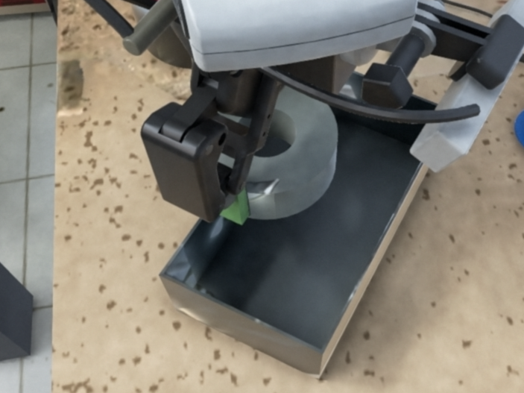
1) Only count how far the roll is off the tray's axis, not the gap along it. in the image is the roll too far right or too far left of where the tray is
too far left
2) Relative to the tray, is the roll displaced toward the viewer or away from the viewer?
Away from the viewer
